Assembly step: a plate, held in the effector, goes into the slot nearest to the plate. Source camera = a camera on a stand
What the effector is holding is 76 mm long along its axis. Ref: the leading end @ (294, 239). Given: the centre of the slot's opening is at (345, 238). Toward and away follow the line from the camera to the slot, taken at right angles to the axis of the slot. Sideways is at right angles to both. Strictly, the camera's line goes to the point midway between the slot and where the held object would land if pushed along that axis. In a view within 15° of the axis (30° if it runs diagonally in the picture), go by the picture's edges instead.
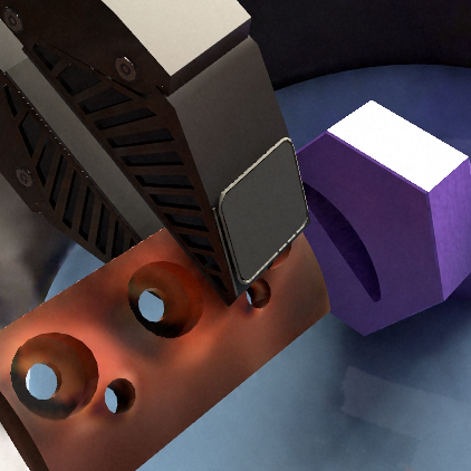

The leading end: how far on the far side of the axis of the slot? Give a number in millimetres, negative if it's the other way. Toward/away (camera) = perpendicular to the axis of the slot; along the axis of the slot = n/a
-17
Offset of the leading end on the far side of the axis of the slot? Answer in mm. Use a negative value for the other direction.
-17
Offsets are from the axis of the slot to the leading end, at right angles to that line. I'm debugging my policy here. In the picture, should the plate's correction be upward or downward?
Downward
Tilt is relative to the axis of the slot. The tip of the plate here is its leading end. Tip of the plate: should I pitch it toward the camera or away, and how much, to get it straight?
Away, 5°
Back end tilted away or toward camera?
away
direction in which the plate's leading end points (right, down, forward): [0.65, -0.42, 0.63]
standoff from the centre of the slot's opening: 31 mm
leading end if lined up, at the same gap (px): (275, 297)
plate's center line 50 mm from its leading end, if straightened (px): (144, 357)
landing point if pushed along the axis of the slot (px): (366, 182)
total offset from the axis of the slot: 18 mm
